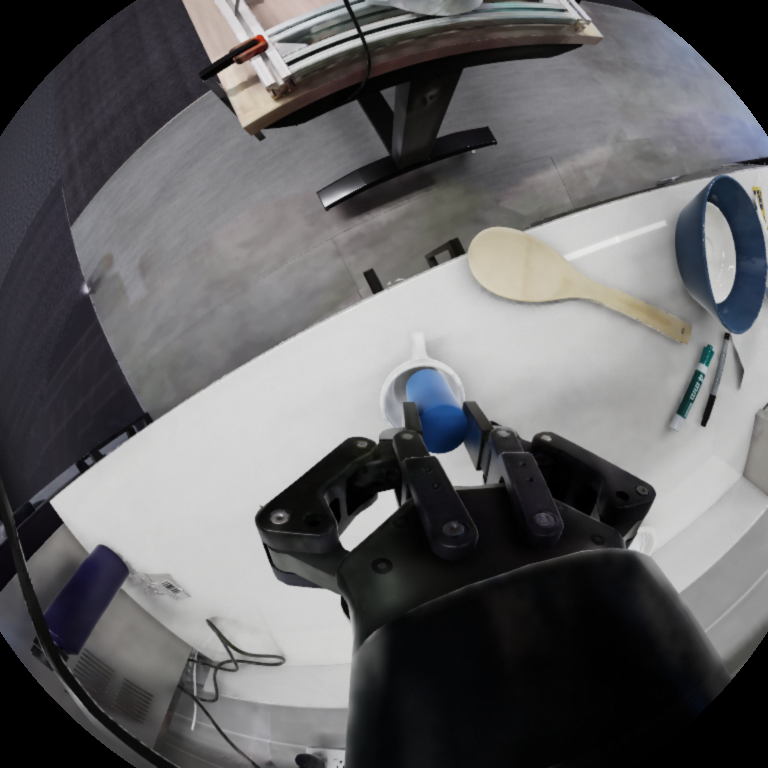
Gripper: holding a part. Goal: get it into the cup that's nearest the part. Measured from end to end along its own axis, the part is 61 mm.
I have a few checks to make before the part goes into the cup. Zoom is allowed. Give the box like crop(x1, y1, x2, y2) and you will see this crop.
crop(330, 300, 500, 470)
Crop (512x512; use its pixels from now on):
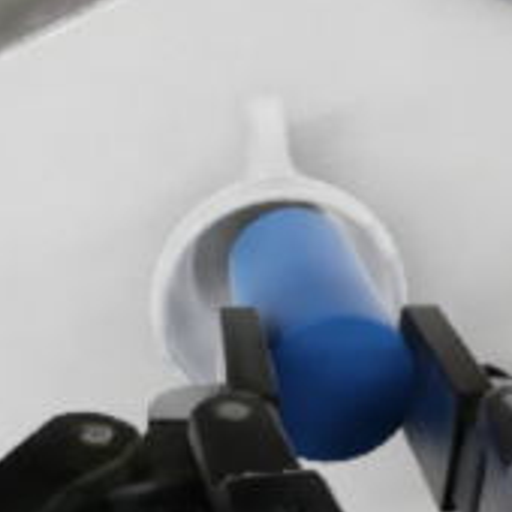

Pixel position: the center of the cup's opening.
(282, 313)

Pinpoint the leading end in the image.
(291, 268)

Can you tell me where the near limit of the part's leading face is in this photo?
(273, 211)

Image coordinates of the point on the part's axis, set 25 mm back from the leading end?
(307, 311)

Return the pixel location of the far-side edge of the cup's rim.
(313, 411)

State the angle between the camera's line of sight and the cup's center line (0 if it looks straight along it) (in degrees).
23

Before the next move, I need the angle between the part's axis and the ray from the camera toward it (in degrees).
22

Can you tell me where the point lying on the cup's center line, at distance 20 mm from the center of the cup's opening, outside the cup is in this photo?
(292, 347)

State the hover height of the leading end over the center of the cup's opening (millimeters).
5.3

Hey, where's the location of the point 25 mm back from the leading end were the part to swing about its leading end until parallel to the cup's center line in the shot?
(305, 308)

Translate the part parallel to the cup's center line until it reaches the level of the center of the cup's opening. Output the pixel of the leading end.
(288, 260)

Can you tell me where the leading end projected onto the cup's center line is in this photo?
(284, 322)

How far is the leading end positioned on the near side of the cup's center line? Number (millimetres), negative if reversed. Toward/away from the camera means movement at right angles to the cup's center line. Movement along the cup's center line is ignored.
12.4

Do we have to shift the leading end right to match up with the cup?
no

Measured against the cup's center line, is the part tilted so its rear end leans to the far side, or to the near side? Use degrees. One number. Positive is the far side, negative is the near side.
1
